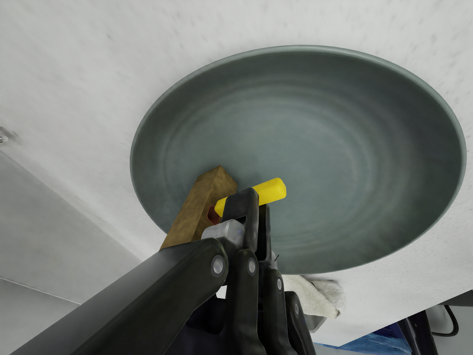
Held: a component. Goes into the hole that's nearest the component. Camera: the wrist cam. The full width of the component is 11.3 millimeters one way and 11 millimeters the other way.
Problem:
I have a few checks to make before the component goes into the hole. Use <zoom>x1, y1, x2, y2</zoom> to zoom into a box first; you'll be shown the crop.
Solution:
<zoom>160, 170, 260, 270</zoom>
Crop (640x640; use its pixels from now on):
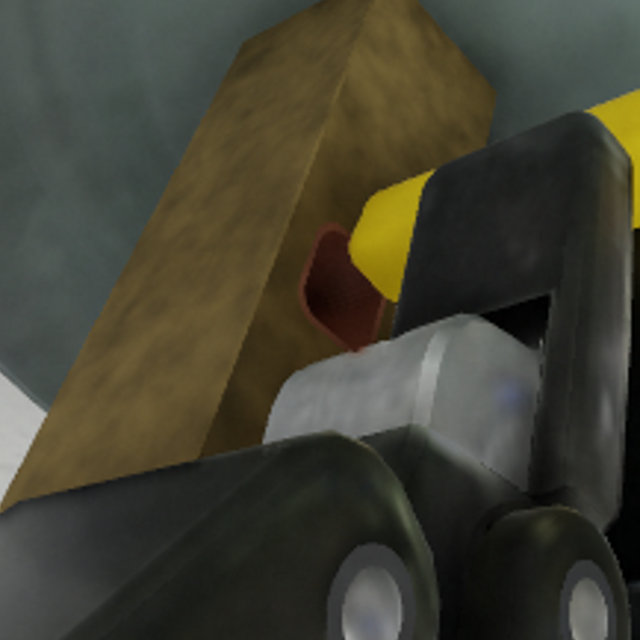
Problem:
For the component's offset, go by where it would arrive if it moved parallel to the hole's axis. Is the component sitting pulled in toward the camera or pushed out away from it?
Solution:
Pushed out away from the camera, 4.0 mm.
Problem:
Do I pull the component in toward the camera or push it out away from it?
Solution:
Pull it in toward the camera, 4.0 mm.
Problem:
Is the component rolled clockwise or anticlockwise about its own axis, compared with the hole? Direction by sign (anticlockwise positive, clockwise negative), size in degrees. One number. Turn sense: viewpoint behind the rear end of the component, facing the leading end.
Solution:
-5.3
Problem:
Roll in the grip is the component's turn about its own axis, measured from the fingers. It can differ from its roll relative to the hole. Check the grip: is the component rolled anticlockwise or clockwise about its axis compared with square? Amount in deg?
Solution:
clockwise, 8.4 degrees
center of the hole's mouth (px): (345, 288)
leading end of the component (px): (376, 251)
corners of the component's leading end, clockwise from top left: (363, 192), (413, 247), (388, 313), (334, 256)
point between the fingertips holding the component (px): (566, 194)
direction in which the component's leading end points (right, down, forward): [-0.80, 0.36, 0.48]
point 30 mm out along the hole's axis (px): (560, 214)
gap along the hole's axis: 2.8 mm
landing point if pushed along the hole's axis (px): (358, 257)
